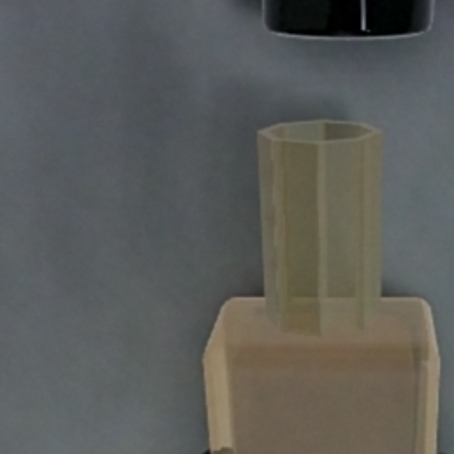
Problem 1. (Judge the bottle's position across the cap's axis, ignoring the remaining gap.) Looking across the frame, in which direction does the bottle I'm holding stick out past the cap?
To the left.
